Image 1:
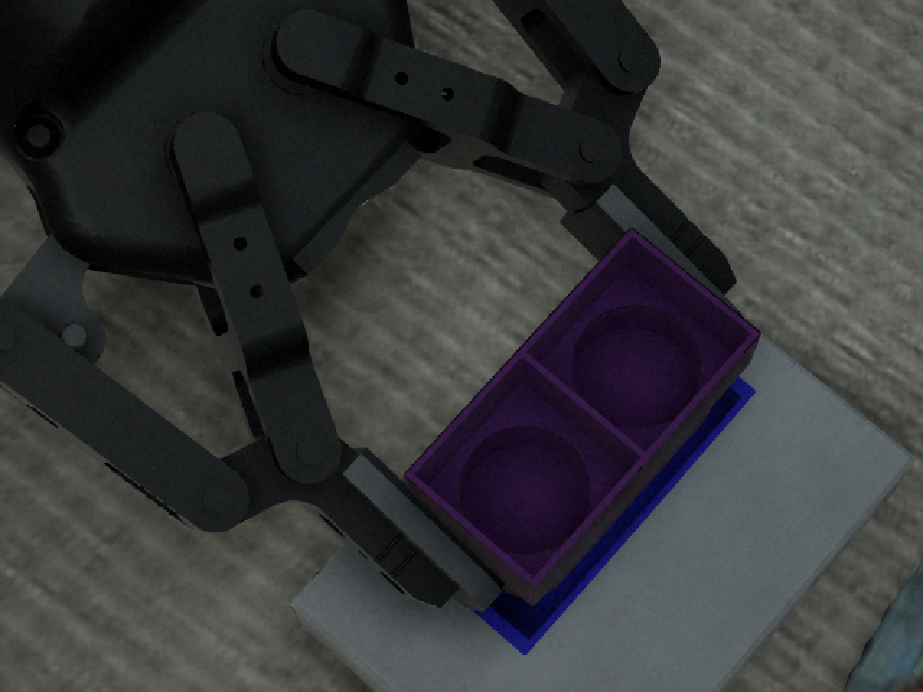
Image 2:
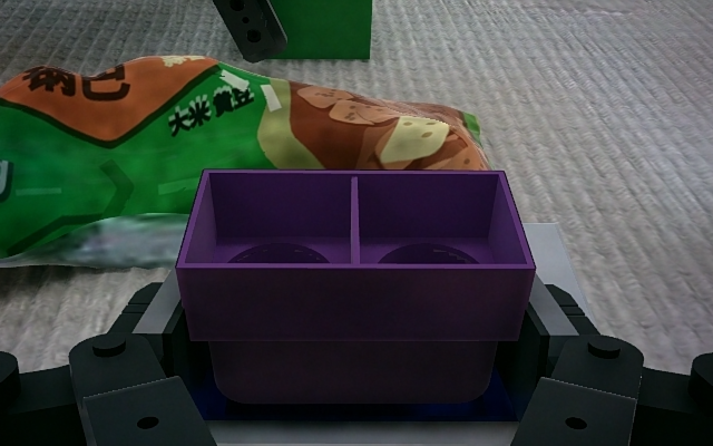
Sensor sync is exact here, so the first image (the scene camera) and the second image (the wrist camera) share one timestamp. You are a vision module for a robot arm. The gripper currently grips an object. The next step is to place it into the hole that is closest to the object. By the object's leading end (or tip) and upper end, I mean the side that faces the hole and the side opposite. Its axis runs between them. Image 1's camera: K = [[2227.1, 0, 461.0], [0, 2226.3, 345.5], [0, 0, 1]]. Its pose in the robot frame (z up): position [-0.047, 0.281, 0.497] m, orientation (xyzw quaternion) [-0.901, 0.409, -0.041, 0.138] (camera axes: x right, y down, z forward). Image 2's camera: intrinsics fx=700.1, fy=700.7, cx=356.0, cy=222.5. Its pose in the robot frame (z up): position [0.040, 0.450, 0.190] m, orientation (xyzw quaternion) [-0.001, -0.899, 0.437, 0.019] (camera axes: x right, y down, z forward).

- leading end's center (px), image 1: [577, 455]
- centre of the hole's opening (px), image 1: [573, 463]
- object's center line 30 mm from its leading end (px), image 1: [582, 416]
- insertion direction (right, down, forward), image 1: [0.04, 0.28, 0.96]
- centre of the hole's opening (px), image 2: [359, 354]
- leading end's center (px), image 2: [352, 353]
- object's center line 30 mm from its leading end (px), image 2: [354, 251]
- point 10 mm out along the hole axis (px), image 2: [361, 323]
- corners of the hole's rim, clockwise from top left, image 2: [225, 301], [488, 304], [514, 415], [205, 414]
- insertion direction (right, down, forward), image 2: [-0.03, 0.79, 0.62]
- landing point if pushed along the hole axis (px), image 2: [352, 355]
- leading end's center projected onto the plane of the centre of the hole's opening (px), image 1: [577, 456]
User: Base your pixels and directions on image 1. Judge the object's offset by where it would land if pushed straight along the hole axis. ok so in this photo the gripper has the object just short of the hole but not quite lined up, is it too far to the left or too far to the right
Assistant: too far to the right
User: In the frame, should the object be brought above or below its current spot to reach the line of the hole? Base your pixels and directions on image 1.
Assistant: Below
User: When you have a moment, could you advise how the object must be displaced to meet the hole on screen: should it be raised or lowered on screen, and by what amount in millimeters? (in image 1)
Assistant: Lowered, 1.4 mm
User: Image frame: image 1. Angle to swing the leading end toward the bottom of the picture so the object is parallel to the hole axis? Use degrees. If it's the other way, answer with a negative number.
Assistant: -0.4
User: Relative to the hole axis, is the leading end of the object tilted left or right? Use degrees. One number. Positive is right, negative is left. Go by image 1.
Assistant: -1.0
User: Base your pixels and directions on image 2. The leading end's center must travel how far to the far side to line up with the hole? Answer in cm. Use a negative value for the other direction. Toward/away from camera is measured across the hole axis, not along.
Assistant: 0.05
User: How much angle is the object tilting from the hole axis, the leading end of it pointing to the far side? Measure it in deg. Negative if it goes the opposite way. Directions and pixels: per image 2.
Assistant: -0.4
